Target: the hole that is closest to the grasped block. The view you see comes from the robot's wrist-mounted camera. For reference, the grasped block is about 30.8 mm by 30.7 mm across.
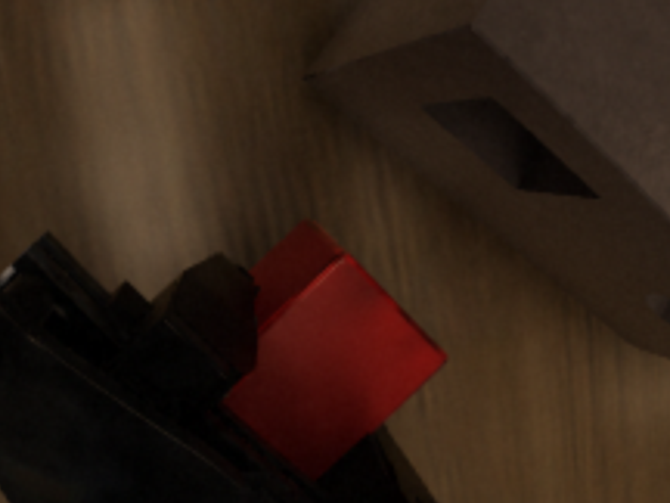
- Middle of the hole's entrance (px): (505, 149)
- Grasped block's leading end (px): (376, 282)
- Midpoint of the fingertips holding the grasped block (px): (265, 377)
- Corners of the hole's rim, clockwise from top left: (417, 105), (491, 96), (602, 199), (516, 189)
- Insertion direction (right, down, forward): [0.55, -0.82, 0.18]
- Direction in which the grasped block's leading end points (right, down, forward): [0.72, -0.68, 0.13]
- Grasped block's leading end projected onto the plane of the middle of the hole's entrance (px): (477, 130)
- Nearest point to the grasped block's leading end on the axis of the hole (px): (406, 302)
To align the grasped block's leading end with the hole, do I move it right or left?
Right
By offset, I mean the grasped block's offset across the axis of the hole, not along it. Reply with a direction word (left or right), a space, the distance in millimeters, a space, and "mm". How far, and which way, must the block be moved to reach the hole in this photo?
right 7.0 mm
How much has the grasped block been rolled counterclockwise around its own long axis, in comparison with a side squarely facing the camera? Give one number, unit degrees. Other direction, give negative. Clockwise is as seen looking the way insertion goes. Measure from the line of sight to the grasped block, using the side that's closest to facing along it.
-24
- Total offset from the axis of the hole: 7.0 mm
